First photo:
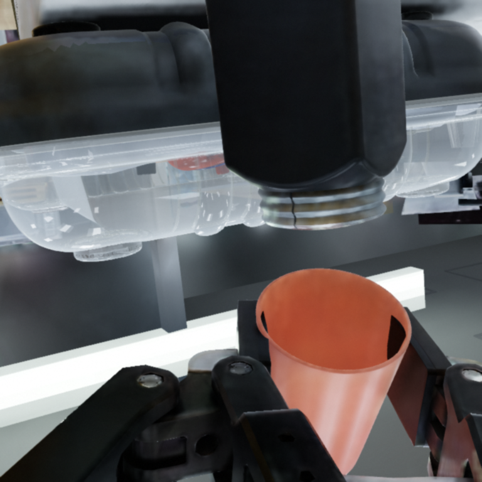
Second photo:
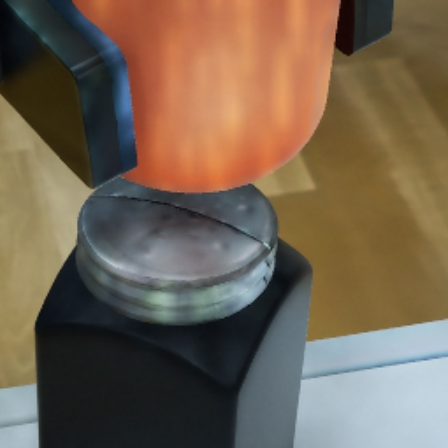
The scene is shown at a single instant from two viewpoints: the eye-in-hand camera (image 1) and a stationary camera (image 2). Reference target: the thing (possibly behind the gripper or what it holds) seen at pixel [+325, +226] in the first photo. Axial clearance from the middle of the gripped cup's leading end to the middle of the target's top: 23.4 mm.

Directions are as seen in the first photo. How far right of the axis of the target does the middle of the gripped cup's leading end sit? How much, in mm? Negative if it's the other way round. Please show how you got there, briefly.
Leading end at [333, 313], target at [325, 226]
Gap along the axis ≈ 23.4 mm
Pushed straight on, it lands at [326, 225]
Its miss has a component of 1.6 px right
Scale that way ≈ 4.02 px/mm
Offset = 1.6 / 4.02 = 0.4 mm
Answer: 0.4

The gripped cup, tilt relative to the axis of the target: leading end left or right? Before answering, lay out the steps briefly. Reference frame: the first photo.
Leading end at [333, 313]
30 mm back along its center line: [319, 392]
If it were straight, that would be at [341, 418]
The difference has a component of 20.8 px left
At about 3.61 px/mm, that's 20.8 / 3.61 = 5.8 mm
Its tail end leans asin(5.8 / 30) = 11° that way, so its leading end points right
Answer: Right

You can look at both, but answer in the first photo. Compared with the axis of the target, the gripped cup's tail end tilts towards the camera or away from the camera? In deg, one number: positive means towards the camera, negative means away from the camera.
-22

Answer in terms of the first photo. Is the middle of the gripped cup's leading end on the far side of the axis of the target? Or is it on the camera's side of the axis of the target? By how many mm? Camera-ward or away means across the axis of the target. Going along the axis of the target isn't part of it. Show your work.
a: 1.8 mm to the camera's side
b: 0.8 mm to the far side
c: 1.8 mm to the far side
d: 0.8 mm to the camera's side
The first photo: leading end at [333, 313], target at [325, 226]
The second photo: leading end at [184, 74], target at [173, 201]
Let g be the gap along the axis, d the offset away from the first photo's camera, and s the offset to the right in the first photo
s ≈ 0.4 mm
In the first photo it looks 22.7 mm out along the axis: 0.98 g - 0.17 d = 22.7
In the second photo it looks 1.5 mm across the axis (right is positive): 0.67 d + 0.74 s = 1.5
Solving: g = 23.5 mm, d = 1.8 mm
Answer: c
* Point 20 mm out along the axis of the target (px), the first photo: [331, 302]
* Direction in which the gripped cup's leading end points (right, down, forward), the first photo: [0.05, -0.83, -0.55]
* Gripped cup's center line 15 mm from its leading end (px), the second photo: [196, 10]
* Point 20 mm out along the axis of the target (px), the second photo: [173, 90]
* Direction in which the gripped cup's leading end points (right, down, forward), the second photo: [-0.01, 0.45, 0.89]
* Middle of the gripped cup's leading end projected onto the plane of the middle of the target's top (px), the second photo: [183, 205]

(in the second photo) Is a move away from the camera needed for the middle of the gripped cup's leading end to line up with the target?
Yes

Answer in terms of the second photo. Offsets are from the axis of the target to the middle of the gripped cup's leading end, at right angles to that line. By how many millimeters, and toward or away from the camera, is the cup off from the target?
1.1 mm toward the camera.
